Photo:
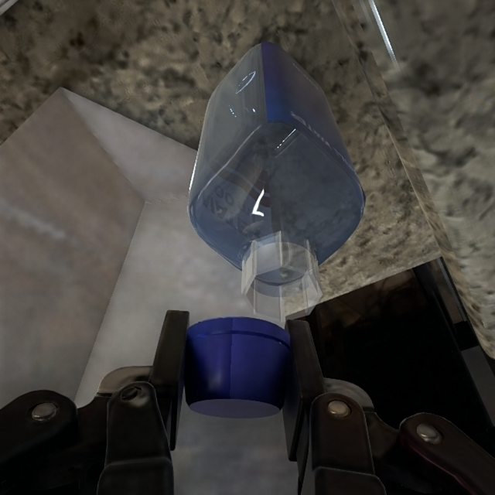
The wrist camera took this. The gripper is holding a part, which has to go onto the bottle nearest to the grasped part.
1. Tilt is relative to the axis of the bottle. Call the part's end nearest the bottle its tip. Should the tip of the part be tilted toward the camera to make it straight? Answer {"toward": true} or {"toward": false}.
{"toward": false}
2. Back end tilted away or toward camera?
away
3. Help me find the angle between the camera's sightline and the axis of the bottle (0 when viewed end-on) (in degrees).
44
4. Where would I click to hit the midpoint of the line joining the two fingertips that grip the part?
[235, 342]
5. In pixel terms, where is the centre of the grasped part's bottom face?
[237, 335]
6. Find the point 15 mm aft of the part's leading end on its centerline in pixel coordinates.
[235, 385]
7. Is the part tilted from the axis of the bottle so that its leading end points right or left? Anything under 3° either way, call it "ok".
ok
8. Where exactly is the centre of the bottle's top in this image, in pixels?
[282, 294]
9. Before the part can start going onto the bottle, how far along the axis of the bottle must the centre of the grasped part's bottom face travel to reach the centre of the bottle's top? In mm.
14.5 mm
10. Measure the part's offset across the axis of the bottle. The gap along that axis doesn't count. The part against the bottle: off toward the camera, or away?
away
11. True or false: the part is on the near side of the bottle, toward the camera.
False
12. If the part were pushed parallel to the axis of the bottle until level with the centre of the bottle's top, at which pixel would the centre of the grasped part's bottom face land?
[239, 300]
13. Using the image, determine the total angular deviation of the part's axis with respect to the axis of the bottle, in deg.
20
